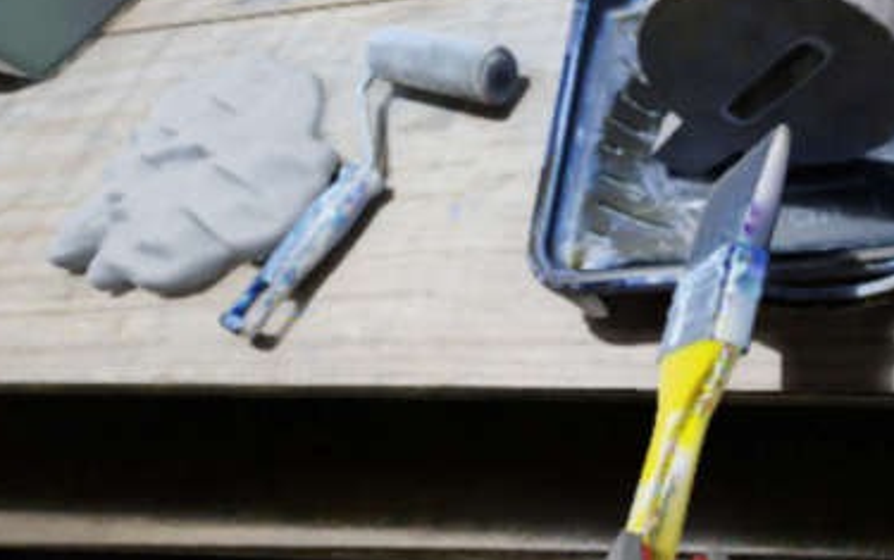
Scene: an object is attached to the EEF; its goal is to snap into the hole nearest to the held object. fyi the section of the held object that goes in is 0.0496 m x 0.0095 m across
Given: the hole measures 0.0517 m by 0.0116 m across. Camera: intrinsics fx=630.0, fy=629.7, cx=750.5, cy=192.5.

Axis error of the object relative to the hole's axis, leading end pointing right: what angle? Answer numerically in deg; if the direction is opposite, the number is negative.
-1
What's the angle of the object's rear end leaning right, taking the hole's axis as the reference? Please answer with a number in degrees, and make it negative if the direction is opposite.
1
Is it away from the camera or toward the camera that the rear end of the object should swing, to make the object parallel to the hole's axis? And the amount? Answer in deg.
away, 1°
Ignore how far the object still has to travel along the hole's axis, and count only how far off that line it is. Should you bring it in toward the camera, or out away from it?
In toward the camera
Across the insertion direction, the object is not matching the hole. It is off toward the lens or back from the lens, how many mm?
Back from the lens, 9 mm.
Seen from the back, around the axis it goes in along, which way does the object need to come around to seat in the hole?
Clockwise
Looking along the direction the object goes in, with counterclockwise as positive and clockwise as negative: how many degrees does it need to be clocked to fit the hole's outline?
-4°
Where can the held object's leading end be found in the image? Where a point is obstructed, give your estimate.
(750, 158)
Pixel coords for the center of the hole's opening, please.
(771, 85)
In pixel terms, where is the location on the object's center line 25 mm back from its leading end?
(732, 224)
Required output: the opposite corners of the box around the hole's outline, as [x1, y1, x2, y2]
[726, 42, 825, 120]
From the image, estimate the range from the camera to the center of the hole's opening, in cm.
21.3 cm
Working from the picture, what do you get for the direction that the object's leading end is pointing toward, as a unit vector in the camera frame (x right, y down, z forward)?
[0.21, -0.85, 0.49]
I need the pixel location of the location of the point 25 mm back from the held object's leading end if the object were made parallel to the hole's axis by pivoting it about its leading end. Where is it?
(730, 224)
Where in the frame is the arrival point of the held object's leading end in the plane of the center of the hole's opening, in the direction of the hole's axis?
(766, 100)
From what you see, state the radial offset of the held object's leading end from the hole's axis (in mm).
9 mm
